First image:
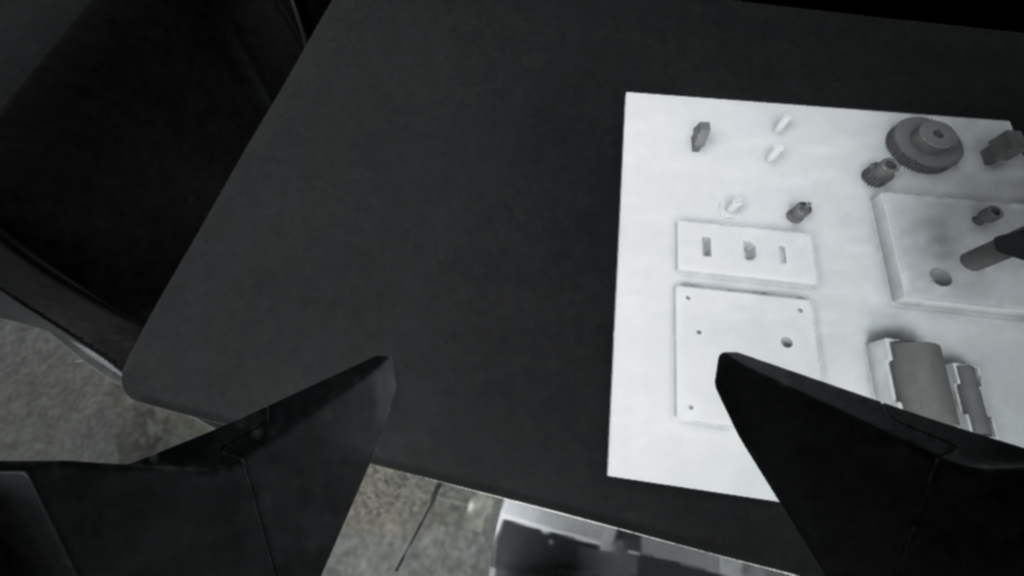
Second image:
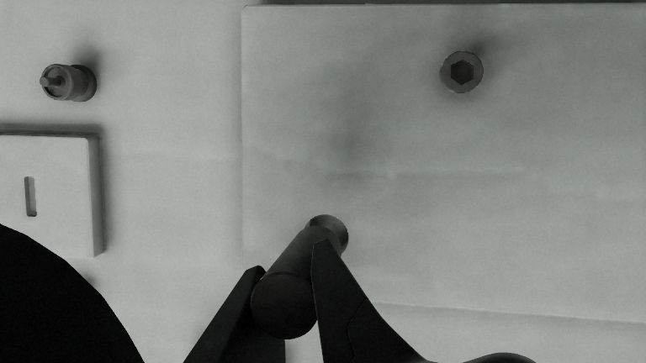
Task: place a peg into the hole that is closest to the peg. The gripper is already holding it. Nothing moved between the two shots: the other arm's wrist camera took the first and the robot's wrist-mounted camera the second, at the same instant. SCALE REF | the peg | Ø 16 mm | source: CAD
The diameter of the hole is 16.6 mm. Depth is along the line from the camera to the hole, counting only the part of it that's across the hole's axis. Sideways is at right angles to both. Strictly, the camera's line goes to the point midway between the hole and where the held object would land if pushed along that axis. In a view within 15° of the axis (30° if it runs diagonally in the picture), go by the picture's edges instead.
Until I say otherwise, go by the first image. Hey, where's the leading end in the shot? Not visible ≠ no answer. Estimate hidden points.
(970, 262)
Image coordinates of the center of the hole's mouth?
(940, 276)
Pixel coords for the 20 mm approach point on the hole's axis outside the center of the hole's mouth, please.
(965, 266)
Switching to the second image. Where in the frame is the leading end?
(317, 249)
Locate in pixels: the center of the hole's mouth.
(325, 237)
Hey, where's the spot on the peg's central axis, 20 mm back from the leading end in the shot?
(306, 268)
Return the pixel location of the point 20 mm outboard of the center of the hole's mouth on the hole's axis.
(316, 252)
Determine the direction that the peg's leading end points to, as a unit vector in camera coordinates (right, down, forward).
[0.14, -0.13, 0.98]
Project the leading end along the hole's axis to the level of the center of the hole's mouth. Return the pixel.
(327, 231)
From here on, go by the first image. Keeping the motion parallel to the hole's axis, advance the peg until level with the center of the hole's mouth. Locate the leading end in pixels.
(941, 274)
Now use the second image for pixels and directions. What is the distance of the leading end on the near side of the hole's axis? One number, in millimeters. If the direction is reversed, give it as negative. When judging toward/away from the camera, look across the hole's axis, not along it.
2.3
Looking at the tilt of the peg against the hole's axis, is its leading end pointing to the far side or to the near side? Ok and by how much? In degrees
1 deg to the far side
